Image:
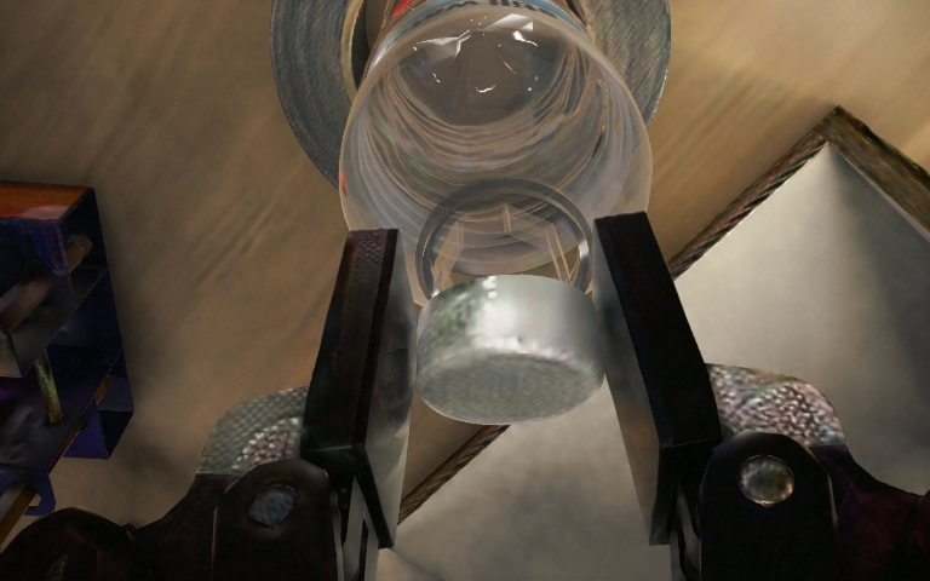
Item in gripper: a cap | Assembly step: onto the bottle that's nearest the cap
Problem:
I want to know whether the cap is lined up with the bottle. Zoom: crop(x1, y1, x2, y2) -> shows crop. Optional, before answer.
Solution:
crop(340, 130, 670, 460)
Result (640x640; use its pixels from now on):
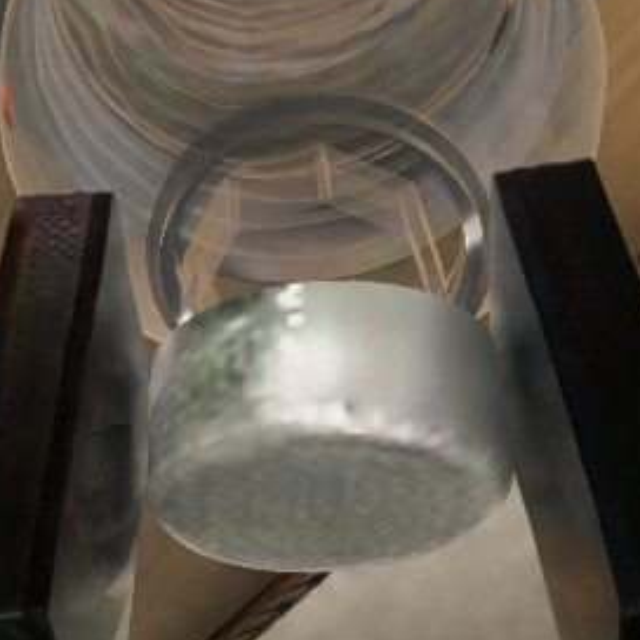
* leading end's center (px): (322, 373)
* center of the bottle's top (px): (315, 309)
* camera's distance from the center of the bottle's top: 12.2 cm
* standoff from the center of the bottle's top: 0.90 cm
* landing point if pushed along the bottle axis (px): (317, 311)
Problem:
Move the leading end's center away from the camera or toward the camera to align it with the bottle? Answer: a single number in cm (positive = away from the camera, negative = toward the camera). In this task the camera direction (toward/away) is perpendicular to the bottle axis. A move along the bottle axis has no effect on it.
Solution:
-0.02
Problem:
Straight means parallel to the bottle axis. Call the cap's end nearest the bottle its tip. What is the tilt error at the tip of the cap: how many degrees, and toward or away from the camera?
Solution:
29° toward the camera
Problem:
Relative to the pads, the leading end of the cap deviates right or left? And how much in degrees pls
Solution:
left, 1°
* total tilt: 29°
